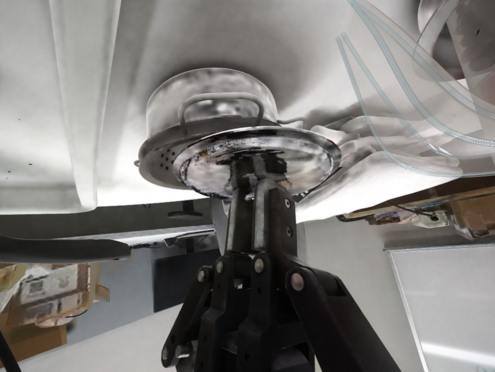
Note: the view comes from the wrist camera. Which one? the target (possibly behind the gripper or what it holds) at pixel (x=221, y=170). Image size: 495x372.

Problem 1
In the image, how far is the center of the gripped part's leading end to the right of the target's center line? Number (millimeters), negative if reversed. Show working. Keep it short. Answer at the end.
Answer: Leading end at (256, 173), target at (221, 170)
Gap along the axis ≈ 9.9 mm
Pushed straight on, it lands at (253, 158)
Its miss has a component of 33.5 px right
Scale that way ≈ 1.52 px/mm
Offset = 33.5 / 1.52 = 22.0 mm
Answer: +22.0
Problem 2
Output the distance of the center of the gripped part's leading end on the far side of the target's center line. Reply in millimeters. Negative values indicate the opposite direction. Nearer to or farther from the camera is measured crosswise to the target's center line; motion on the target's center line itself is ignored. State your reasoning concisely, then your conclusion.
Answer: Leading end at (256, 173), target at (221, 170)
Gap along the axis ≈ 9.9 mm
Pushed straight on, it lands at (253, 158)
Its miss has a component of 6.8 px to the near side
Scale that way ≈ 0.53 px/mm
Offset = 6.8 / 0.53 = 12.8 mm
Answer: -12.8
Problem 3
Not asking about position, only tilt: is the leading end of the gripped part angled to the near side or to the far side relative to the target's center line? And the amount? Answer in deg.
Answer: 5 degrees to the far side
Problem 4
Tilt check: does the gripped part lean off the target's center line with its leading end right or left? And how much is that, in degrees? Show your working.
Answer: Leading end at (256, 173)
10 mm back along its center line: (257, 188)
If it were straight, that would be at (258, 188)
The difference has a component of 1.9 px left
At about 1.65 px/mm, that's 1.9 / 1.65 = 1.2 mm
Its back end leans asin(1.2 / 10) = 7° that way, so its leading end points right
Answer: 7 degrees right
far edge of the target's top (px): (228, 187)
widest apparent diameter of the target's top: 157 px
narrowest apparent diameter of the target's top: 55 px
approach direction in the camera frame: [-0.16, -0.96, 0.24]
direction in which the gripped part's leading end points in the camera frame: [-0.05, -0.95, 0.32]
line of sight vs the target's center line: 71 degrees
